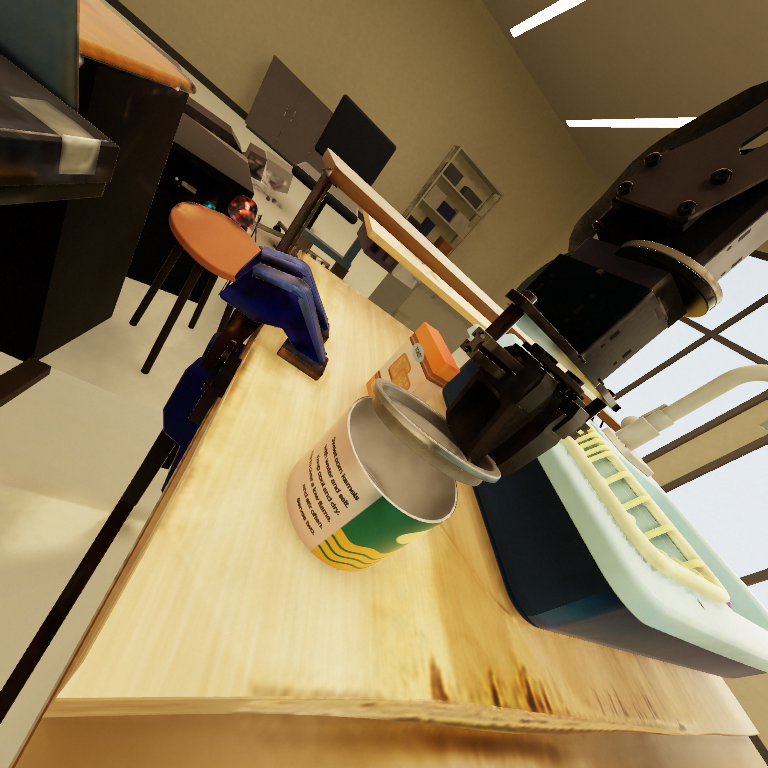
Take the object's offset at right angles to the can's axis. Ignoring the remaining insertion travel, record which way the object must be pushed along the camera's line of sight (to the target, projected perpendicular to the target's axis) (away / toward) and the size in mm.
Toward, 3.1 mm
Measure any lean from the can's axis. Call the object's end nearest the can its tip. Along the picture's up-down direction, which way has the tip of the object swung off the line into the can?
Downward
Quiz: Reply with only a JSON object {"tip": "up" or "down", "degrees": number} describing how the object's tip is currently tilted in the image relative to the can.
{"tip": "down", "degrees": 12}
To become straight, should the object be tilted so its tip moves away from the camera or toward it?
It should be tilted so its tip moves away from the camera.
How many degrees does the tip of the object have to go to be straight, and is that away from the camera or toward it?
14°, away from the camera
